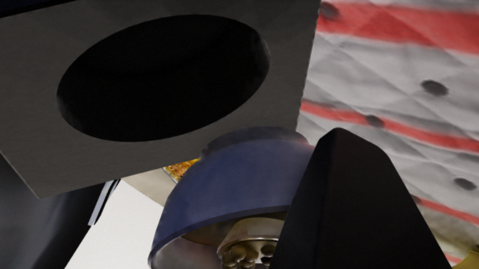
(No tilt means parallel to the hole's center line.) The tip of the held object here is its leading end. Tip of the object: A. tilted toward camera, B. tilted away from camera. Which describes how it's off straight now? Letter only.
B

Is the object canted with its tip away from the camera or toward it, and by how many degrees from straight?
Tip away from the camera, 5°

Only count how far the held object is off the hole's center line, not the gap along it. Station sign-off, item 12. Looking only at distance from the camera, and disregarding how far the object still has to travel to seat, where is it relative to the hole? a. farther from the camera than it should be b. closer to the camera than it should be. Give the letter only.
a

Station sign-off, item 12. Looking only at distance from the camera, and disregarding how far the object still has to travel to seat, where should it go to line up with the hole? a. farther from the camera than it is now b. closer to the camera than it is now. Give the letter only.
b

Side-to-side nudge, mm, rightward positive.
-12.2 mm

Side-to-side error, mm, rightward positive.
12.2 mm

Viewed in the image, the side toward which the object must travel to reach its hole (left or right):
Left

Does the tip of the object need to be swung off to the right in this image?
No.

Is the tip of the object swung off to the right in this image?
Yes.

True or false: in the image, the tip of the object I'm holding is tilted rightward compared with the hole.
True
